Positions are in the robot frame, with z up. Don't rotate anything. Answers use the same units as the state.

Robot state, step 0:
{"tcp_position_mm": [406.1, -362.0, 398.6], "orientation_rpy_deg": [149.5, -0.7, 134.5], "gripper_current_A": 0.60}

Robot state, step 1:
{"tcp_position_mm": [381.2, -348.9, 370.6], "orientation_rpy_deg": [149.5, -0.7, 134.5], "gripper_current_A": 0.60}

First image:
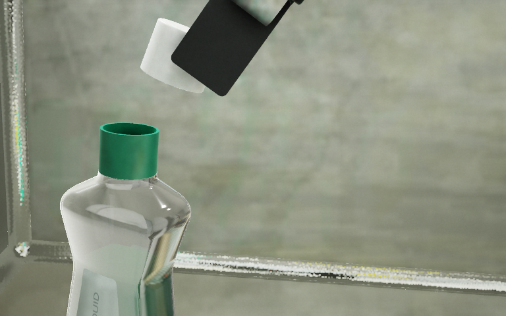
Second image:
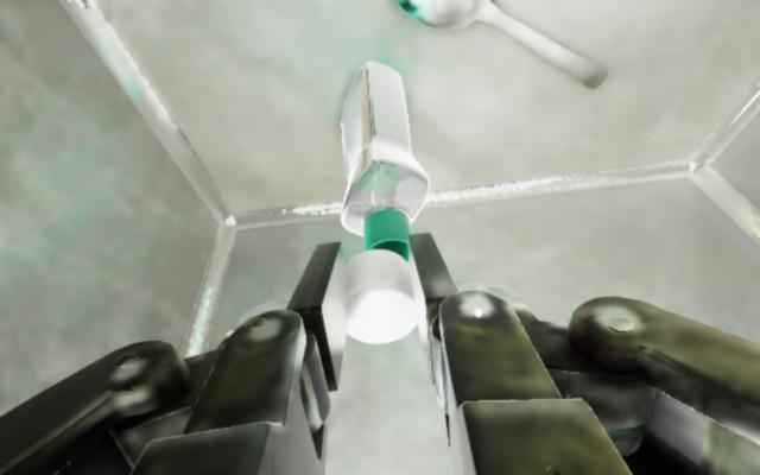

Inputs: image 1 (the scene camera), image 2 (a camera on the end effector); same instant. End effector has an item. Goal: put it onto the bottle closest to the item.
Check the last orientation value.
[149.5, -0.7, 134.5]
